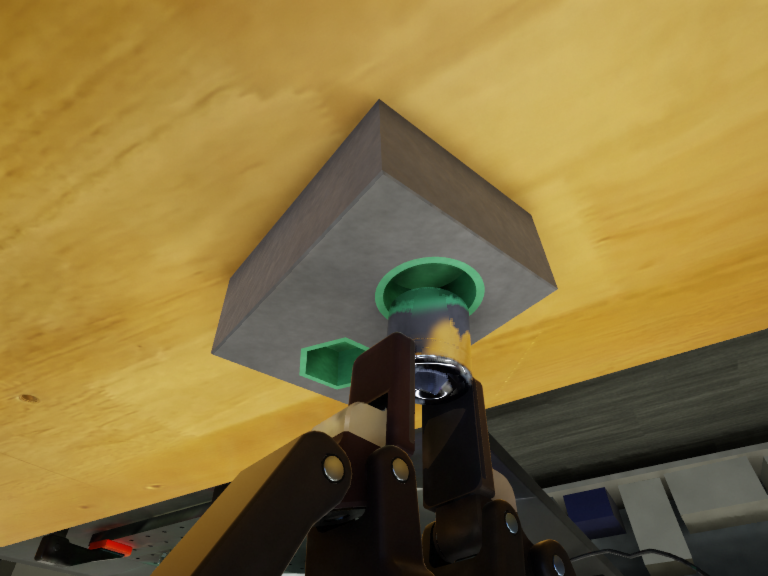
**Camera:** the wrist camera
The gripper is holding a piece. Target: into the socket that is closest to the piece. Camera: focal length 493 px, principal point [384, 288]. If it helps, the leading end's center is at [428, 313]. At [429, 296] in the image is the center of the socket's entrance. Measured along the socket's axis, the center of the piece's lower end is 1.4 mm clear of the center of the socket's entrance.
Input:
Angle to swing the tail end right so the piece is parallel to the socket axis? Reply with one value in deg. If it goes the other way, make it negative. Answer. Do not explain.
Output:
6
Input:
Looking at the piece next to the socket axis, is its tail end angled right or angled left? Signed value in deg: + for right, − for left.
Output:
-6
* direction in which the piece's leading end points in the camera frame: [0.08, -0.73, 0.68]
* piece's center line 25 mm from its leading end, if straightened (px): [435, 376]
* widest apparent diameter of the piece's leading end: 80 px
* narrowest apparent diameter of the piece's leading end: 51 px
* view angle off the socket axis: 49 degrees
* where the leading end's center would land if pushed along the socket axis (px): [428, 310]
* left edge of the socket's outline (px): [383, 301]
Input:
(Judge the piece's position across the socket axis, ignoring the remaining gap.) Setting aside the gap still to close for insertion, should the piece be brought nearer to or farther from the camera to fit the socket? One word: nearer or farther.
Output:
nearer
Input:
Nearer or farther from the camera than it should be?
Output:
farther
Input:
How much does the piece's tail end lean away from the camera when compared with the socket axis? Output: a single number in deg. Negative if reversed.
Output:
-1
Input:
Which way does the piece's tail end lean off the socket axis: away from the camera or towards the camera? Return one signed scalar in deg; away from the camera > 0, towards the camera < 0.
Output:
-1
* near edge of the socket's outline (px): [425, 263]
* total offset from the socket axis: 0.007 m
